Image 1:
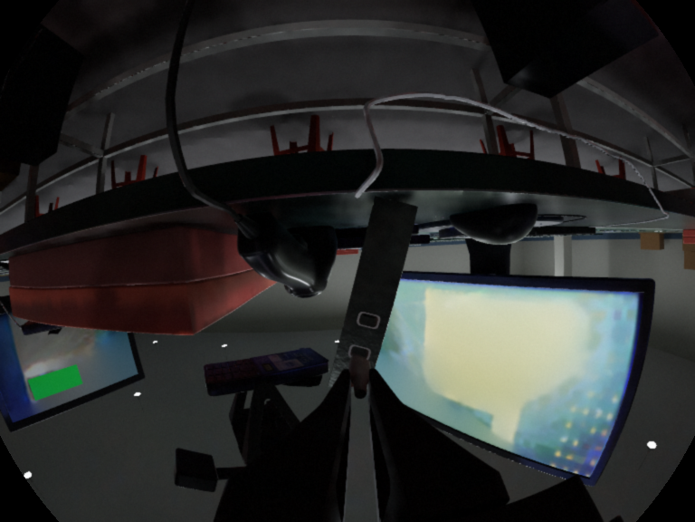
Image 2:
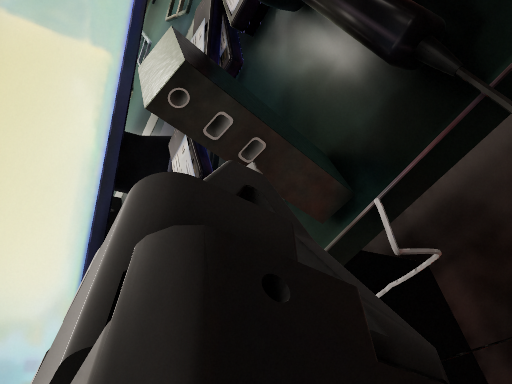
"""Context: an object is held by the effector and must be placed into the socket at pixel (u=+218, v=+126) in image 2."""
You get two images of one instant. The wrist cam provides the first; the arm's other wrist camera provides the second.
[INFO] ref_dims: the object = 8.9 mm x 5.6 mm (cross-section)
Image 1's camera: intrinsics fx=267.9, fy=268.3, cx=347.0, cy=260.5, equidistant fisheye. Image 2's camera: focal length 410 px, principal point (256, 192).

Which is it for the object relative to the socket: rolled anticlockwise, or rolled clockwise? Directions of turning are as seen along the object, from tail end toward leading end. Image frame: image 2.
clockwise
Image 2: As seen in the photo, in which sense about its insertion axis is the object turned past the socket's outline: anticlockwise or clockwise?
clockwise
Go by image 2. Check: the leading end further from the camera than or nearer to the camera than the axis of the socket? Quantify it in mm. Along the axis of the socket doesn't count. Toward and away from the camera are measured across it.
6.7 mm further
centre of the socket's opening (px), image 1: (359, 352)
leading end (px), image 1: (359, 356)
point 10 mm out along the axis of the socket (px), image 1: (358, 360)
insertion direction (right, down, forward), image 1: [0.12, -0.06, 0.99]
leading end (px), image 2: (247, 166)
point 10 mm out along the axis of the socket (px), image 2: (223, 139)
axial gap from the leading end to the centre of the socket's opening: 22.5 mm
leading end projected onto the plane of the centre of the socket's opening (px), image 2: (232, 135)
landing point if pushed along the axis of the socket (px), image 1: (362, 340)
